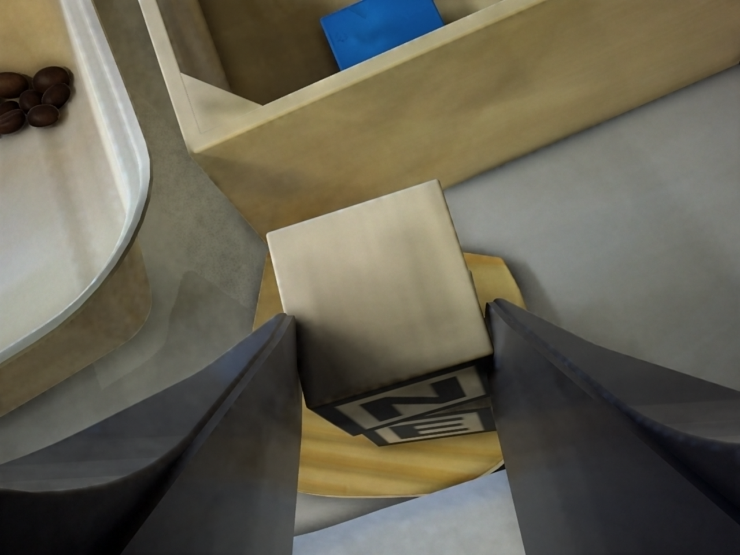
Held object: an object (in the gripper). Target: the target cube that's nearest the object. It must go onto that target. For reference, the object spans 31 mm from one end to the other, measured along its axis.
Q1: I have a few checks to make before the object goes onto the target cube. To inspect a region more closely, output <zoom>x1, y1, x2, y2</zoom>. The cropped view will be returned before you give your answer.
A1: <zoom>280, 180, 620, 520</zoom>
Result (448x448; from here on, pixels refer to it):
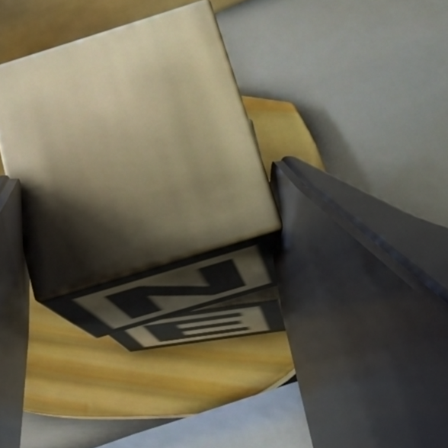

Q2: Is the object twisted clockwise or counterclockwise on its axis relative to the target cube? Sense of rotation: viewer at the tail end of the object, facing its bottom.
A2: Counterclockwise

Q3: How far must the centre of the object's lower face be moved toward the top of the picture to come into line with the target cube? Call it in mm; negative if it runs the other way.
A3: 2.5

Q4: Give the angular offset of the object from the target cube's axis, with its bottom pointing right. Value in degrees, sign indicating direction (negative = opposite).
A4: 0

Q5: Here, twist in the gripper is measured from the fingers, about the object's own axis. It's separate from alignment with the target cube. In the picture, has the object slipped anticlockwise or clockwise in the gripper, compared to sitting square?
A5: anticlockwise

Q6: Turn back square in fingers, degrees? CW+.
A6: +11°

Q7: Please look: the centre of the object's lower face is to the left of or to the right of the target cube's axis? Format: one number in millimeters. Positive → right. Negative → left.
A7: 1.6
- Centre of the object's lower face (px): [167, 209]
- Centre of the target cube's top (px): [172, 219]
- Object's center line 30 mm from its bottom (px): [128, 145]
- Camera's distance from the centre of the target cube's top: 17.2 cm
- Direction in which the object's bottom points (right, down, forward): [0.19, 0.32, 0.93]
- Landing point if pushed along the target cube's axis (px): [182, 234]
